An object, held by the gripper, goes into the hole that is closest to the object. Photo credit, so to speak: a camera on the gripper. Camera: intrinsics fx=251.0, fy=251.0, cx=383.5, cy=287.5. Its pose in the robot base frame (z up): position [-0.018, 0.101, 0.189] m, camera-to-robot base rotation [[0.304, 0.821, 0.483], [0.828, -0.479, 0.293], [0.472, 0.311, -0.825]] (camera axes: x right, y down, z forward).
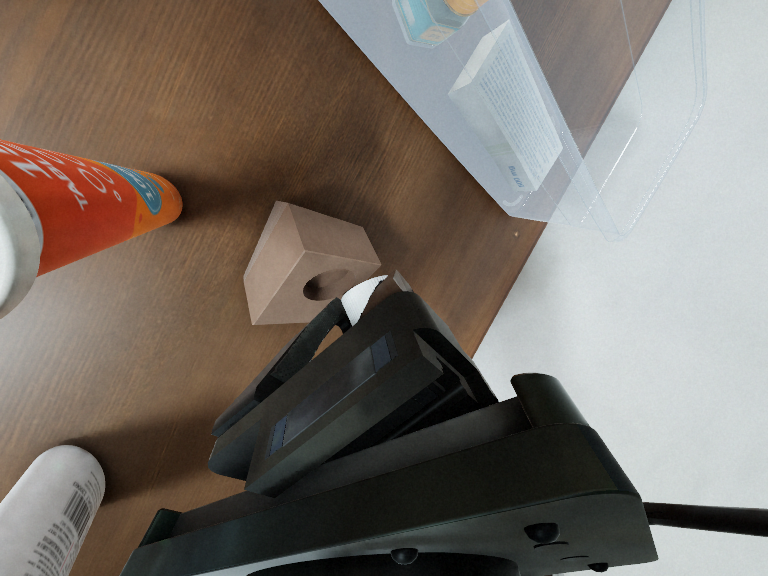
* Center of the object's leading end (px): (367,289)
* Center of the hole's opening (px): (330,285)
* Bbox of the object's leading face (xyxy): [341, 275, 393, 303]
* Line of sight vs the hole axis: 60°
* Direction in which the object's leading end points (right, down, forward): [-0.42, -0.87, 0.27]
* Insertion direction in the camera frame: [-0.39, -0.81, 0.43]
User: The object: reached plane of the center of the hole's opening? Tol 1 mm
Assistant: No
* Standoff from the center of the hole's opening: 15 mm
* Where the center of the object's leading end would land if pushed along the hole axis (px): (357,267)
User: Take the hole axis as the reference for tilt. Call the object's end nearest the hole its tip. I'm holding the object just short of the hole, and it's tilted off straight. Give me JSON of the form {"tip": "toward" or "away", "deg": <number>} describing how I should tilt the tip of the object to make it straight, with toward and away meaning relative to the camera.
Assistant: {"tip": "away", "deg": 10}
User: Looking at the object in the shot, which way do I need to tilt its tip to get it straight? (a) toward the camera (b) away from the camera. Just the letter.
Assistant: b
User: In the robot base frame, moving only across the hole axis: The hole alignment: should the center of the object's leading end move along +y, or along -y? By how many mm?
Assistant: -y, 17 mm
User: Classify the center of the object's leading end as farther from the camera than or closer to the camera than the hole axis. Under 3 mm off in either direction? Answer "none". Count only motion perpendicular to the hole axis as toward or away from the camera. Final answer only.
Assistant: Closer
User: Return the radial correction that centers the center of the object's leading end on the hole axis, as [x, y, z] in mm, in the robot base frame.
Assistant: [5.2, -17.0, -7.9]
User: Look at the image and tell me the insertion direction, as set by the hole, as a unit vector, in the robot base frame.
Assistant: [-0.58, 0.19, -0.79]
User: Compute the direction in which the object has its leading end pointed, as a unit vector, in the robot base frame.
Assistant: [-0.71, 0.15, -0.69]
